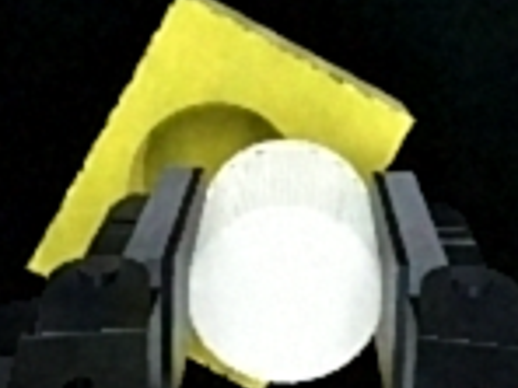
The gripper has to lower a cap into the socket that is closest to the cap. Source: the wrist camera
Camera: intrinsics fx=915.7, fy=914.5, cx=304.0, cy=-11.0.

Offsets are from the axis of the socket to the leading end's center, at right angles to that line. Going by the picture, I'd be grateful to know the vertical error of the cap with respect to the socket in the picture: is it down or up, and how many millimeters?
Down, 4 mm
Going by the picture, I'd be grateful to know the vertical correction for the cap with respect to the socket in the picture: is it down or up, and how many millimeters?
Up, 4 mm
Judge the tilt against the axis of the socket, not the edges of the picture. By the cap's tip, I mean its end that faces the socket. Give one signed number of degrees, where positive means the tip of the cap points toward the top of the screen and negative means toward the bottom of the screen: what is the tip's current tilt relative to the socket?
12
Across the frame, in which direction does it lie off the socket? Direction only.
right
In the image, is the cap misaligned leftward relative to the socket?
No
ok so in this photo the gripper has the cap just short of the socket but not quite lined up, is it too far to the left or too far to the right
too far to the right
